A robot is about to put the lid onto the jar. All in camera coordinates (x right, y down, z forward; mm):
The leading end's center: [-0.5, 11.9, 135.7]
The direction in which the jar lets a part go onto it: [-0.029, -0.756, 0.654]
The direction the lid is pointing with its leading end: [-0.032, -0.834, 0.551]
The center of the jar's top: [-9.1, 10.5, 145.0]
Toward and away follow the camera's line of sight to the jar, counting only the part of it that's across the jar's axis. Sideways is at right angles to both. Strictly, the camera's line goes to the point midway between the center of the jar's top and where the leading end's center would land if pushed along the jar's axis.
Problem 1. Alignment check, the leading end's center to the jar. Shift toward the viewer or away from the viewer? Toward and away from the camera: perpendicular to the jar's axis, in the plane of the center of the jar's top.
away
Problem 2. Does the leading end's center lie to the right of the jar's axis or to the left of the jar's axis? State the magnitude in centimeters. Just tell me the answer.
0.83 cm right
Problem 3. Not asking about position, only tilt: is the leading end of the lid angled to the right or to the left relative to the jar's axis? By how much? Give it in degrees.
0°
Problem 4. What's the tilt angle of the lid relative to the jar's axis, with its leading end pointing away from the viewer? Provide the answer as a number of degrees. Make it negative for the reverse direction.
-7
